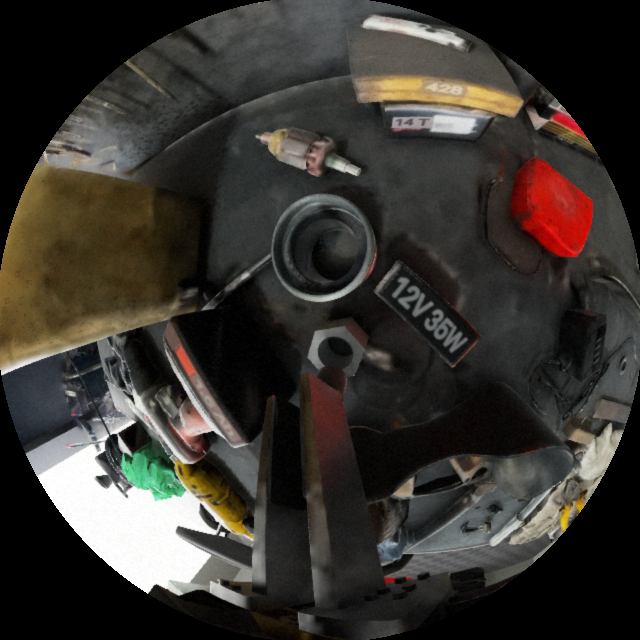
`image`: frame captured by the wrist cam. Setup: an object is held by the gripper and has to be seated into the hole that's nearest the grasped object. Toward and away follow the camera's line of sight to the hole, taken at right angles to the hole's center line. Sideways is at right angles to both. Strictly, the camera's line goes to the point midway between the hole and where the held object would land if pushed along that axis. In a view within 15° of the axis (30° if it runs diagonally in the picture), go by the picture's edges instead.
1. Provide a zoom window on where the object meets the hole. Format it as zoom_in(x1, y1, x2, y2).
zoom_in(280, 300, 410, 430)
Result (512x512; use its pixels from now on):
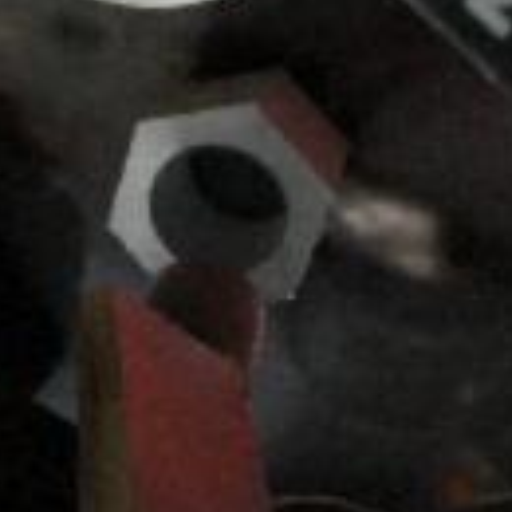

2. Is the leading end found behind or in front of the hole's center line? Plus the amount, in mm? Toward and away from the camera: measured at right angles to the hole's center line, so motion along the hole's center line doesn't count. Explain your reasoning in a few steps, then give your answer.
Leading end at (204, 310), hole at (216, 211)
Gap along the axis ≈ 12.7 mm
Pushed straight in, it lands at (221, 279)
Its miss has a component of 56.4 px away from the viewer
Scale that way ≈ 5.3 px/mm
Offset = 56.4 / 5.3 = 10.6 mm
Answer: behind, 10.6 mm

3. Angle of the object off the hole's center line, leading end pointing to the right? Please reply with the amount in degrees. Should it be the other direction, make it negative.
-4

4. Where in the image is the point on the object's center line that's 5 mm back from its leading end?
(198, 326)

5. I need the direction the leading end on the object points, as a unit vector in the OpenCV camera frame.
[0.24, -0.27, 0.93]

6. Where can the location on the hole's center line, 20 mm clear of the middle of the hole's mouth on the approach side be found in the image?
(187, 254)

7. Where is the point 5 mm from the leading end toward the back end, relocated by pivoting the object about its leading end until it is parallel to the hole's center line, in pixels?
(196, 323)

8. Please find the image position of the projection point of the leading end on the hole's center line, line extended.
(199, 237)
